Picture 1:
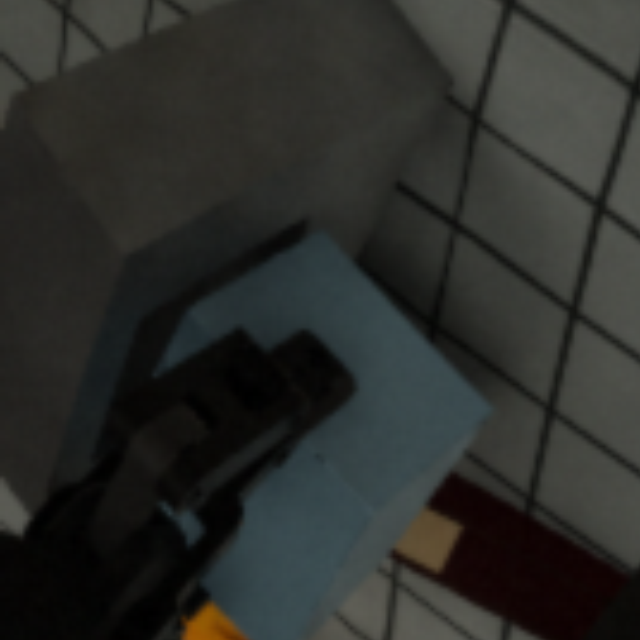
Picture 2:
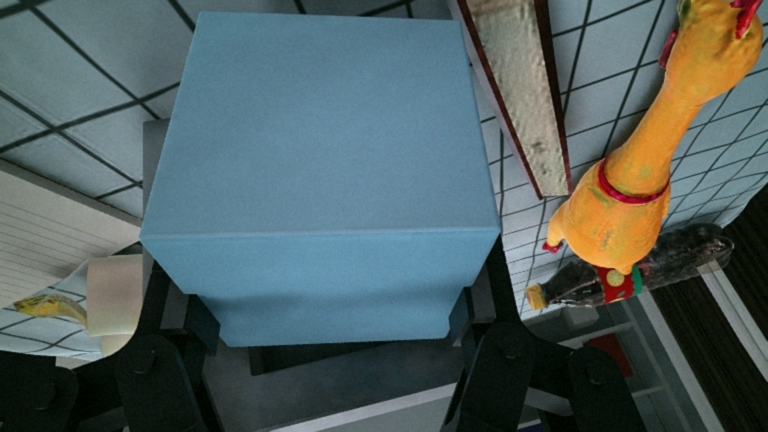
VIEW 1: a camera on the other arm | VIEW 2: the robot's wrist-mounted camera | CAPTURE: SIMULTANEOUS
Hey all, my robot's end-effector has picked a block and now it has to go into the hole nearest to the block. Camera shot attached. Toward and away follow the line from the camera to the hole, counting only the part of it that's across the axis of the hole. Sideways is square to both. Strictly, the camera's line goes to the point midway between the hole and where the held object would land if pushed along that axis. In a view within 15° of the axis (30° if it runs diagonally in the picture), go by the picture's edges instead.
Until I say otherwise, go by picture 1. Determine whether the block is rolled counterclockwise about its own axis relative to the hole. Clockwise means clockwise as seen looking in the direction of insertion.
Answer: no
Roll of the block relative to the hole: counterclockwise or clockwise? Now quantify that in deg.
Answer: clockwise, 11.4°
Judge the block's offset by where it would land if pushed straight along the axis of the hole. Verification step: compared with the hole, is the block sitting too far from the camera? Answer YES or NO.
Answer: YES
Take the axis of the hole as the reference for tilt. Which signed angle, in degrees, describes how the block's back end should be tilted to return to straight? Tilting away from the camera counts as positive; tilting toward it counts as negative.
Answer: -2.9°
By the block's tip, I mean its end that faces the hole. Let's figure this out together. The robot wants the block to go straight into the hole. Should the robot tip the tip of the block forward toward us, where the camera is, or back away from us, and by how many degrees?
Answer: Back away from us, 2.9 degrees.
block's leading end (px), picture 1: x=209, y=349
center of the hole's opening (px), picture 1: x=198, y=338
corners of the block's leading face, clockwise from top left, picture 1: x=186, y=307, x=324, y=224, x=228, y=384, x=96, y=479
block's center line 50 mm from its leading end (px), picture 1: x=330, y=482
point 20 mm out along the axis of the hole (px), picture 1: x=242, y=393
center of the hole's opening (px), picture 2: x=338, y=257
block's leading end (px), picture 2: x=339, y=250
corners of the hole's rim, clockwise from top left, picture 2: x=232, y=194, x=405, y=164, x=458, y=327, x=251, y=376
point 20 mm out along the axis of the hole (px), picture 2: x=336, y=233
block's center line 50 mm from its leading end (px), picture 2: x=332, y=162
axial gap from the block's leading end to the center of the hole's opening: 4.2 mm
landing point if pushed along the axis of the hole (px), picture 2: x=339, y=254
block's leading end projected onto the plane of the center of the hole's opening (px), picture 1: x=199, y=337
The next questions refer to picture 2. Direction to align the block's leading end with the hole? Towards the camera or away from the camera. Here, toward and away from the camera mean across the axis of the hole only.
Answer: towards
